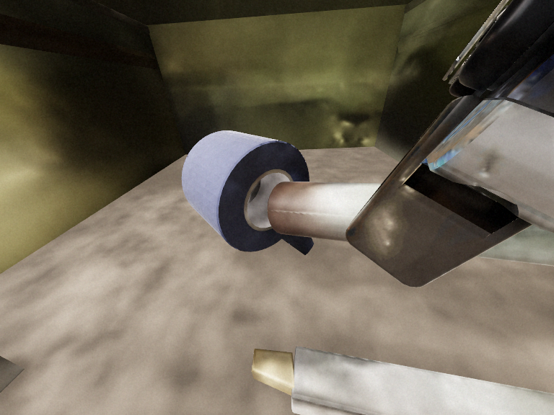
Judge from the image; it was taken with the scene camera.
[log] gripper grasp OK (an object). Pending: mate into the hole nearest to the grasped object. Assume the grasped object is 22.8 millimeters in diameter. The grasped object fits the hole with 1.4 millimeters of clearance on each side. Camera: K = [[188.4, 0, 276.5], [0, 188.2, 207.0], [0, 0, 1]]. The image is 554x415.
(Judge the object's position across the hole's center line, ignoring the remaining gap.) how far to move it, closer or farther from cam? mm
closer, 4.0 mm

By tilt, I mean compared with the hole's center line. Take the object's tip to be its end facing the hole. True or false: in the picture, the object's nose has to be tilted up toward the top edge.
True

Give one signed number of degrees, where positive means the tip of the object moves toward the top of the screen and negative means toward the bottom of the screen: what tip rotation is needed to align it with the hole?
19

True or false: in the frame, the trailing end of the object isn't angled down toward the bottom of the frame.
True
